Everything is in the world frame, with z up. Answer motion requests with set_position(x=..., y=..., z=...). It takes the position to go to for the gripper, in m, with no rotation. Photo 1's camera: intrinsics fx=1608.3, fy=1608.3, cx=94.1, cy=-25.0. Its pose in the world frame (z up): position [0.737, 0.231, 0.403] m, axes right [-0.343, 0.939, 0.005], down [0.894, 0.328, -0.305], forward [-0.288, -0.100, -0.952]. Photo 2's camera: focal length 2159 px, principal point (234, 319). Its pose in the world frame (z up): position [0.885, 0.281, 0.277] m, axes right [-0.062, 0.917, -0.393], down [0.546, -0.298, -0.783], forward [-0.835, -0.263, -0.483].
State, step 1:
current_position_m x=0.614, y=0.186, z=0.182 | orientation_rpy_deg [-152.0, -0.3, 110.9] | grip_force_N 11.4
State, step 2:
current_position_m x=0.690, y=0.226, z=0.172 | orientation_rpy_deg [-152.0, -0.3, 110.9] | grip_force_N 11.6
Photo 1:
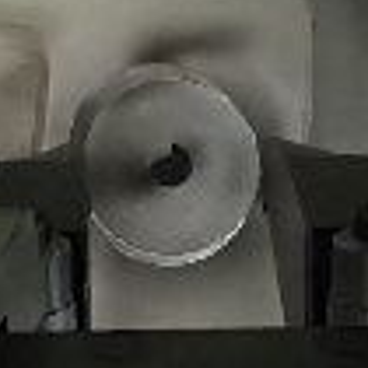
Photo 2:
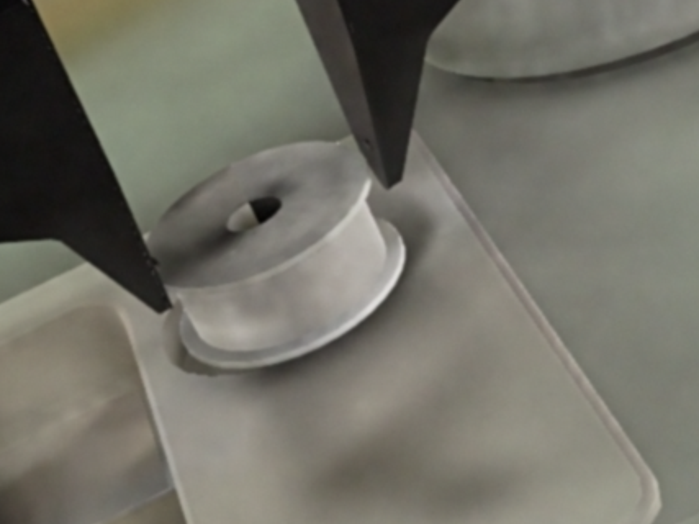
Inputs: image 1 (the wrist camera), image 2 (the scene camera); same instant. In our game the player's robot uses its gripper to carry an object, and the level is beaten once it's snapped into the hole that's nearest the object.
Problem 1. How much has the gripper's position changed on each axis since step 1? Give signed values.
x=0.076, y=0.040, z=-0.010
